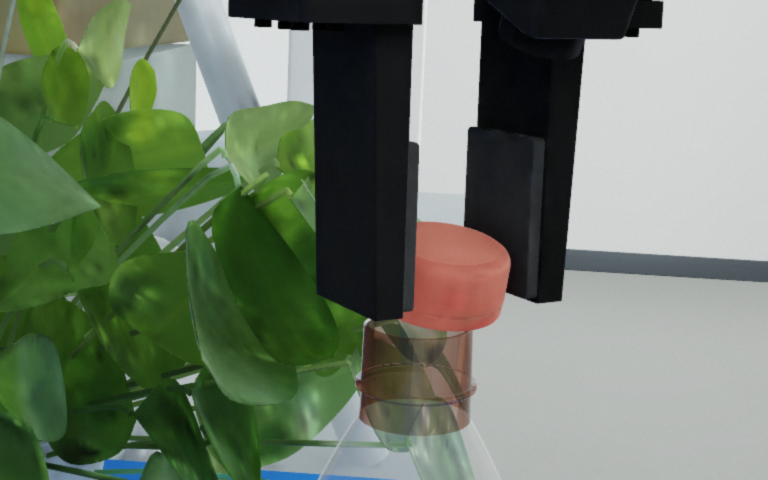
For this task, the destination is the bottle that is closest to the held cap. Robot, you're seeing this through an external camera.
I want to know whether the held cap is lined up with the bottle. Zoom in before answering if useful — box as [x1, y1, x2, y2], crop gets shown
[320, 120, 570, 370]
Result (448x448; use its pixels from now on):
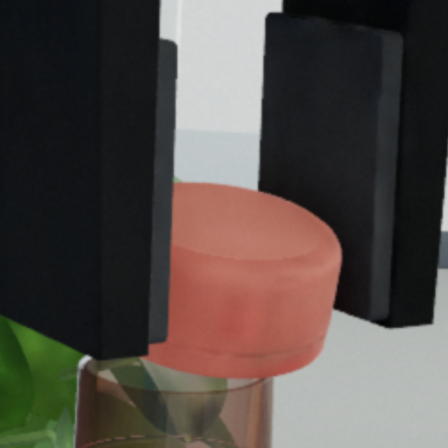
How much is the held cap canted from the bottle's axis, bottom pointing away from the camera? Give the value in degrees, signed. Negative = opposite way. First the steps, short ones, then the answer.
Bottom at (208,328)
10 mm back along its center line: (220,256)
If it were straight, that would be at (212,252)
The difference has a component of 2.9 px toward the camera
At about 1.71 px/mm, that's 2.9 / 1.71 = 1.7 mm
Its rear end leans asin(1.7 / 10) = 10° that way, so its bottom points away from the camera
=> 10
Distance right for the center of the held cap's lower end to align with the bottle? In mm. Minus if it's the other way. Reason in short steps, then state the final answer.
Bottom at (208,328), bottle at (176,367)
Gap along the axis ≈ 6.1 mm
Pushed straight on, it lands at (206,375)
Its miss has a component of 30.1 px right
Scale that way ≈ 7.79 px/mm
Offset = 30.1 / 7.79 = 3.9 mm
=> -3.9
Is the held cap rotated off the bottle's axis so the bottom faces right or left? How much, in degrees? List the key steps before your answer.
Bottom at (208,328)
10 mm back along its center line: (220,256)
If it were straight, that would be at (212,252)
The difference has a component of 7.7 px right
At about 7.93 px/mm, that's 7.7 / 7.93 = 1.0 mm
Its rear end leans asin(1.0 / 10) = 6° that way, so its bottom points left
=> 6° left
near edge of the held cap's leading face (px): (204,378)
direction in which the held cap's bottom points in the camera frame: [-0.13, 0.92, 0.37]
